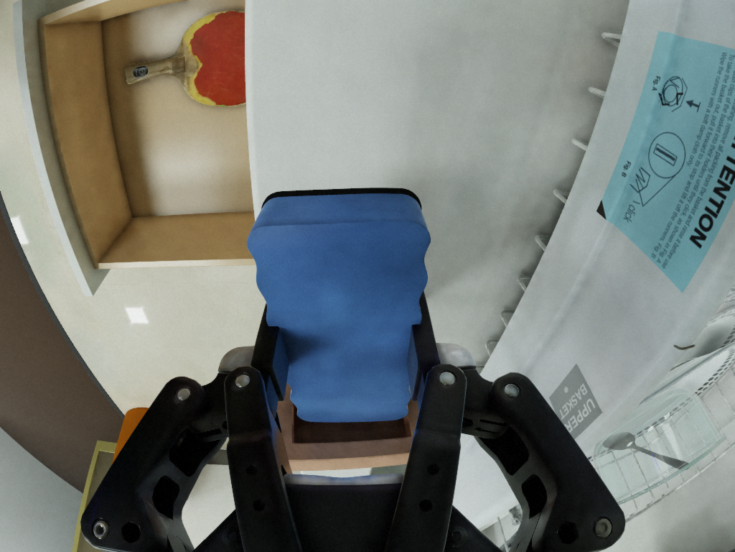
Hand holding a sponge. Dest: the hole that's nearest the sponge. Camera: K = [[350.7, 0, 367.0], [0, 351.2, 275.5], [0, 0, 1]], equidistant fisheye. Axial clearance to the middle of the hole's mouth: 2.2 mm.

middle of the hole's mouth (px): (350, 417)
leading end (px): (353, 403)
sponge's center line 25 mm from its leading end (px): (351, 374)
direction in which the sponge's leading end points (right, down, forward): [0.01, 0.79, 0.61]
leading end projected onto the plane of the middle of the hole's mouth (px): (353, 406)
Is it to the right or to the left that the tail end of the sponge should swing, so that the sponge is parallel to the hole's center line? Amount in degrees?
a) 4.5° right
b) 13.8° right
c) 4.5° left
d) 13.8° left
a
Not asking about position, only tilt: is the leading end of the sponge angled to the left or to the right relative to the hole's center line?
right
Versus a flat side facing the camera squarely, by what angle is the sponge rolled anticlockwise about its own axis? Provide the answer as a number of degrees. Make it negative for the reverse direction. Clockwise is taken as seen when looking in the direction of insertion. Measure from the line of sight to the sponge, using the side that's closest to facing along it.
-3.7
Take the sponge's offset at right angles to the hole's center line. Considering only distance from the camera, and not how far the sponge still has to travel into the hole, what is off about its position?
It is too far from the camera
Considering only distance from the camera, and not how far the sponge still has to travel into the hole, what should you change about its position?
Move it closer to the camera
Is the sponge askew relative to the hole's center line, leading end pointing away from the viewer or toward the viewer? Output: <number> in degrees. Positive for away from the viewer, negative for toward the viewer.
0.4
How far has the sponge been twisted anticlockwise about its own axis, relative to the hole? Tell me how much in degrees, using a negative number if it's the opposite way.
-4.7
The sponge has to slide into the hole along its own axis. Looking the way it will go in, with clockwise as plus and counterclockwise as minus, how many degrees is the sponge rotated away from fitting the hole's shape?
+4.7°
